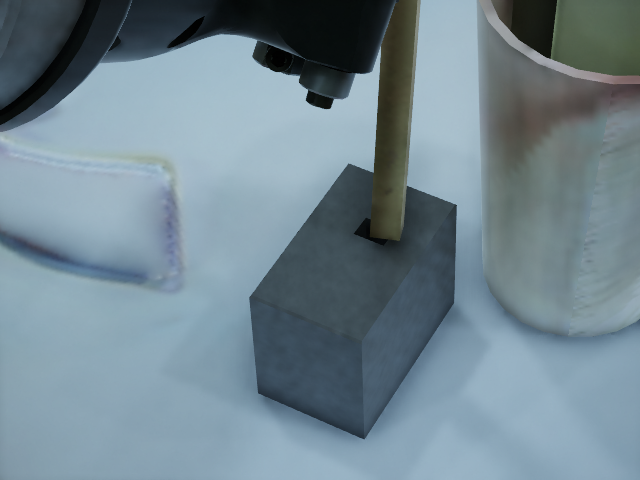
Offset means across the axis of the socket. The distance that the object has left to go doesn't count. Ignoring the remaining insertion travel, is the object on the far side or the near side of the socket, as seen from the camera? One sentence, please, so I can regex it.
It is on the near side.
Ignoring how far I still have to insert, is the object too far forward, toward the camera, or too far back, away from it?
It's too far forward.
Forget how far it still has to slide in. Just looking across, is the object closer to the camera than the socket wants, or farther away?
closer
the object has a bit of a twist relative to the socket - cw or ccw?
ccw
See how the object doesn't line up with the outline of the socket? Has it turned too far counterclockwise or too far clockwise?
counterclockwise
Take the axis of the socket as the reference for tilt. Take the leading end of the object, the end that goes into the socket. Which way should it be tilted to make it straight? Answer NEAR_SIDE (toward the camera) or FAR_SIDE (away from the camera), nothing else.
FAR_SIDE
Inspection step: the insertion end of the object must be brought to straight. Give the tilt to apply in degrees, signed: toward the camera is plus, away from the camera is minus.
-3.9°
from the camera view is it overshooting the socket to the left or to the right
to the right
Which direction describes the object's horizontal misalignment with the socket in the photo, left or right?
Right
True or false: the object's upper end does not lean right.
false
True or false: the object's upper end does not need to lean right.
true
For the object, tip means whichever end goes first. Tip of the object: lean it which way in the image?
Right
